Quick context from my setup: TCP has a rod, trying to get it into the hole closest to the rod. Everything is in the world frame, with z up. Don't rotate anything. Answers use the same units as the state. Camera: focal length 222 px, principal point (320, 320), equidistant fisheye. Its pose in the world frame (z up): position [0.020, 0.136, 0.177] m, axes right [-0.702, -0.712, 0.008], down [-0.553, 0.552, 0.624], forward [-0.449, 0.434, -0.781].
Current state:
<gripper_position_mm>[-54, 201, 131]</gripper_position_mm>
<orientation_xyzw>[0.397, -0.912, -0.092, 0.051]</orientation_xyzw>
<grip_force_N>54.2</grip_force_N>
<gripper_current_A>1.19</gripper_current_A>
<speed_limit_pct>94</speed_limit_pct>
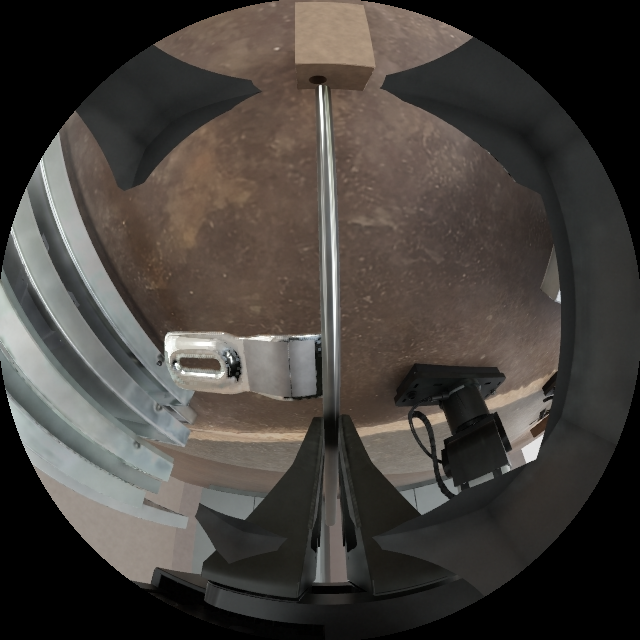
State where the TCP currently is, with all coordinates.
[-54, 201, 131]

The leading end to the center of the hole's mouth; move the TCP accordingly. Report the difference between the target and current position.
[6, -3, -3]

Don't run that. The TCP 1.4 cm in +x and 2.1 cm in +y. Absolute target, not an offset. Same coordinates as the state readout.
[-40, 222, 131]
